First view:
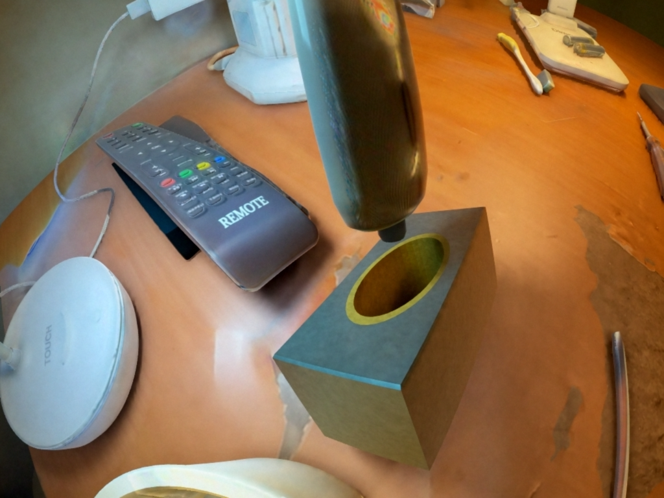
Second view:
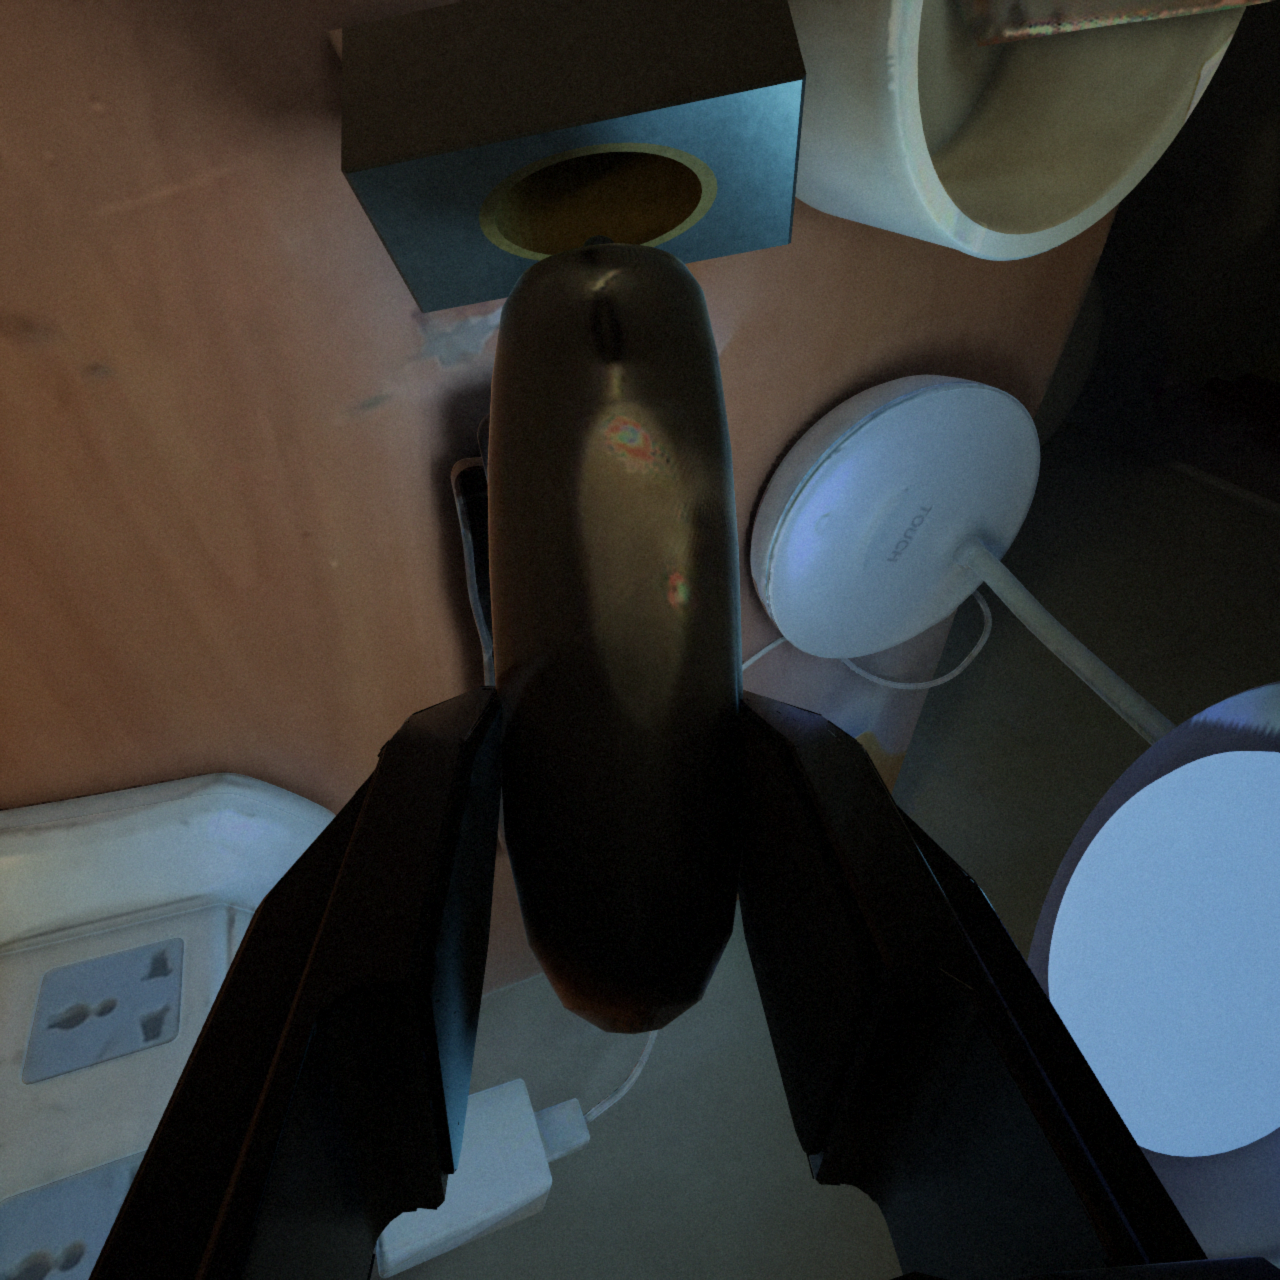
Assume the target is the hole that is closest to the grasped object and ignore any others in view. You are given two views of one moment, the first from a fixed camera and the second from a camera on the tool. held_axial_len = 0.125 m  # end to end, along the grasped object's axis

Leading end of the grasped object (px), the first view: (392, 237)
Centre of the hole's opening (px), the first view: (401, 271)
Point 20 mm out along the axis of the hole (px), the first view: (380, 203)
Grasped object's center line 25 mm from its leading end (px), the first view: (378, 141)
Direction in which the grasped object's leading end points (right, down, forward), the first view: [0.20, 0.88, 0.43]
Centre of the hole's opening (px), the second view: (598, 207)
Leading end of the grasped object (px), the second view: (599, 251)
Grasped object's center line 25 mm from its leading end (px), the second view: (604, 351)
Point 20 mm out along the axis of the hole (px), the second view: (609, 294)
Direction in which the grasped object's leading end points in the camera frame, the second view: [-0.05, -0.90, 0.44]
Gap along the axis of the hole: 10.2 mm
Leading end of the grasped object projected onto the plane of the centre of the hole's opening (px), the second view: (594, 207)
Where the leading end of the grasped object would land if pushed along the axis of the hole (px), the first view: (402, 269)
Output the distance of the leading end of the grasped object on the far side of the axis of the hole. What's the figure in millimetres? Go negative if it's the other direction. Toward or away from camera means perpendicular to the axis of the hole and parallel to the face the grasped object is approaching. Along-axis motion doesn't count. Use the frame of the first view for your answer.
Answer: 0.5
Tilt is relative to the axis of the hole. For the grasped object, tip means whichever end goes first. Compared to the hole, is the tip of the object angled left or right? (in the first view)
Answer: Left.
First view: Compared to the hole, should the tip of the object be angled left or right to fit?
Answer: Right.
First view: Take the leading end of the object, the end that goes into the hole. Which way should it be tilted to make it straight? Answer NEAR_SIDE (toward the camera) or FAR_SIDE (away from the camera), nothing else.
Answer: NEAR_SIDE
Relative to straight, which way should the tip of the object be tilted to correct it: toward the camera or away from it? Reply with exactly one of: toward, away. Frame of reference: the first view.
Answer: toward
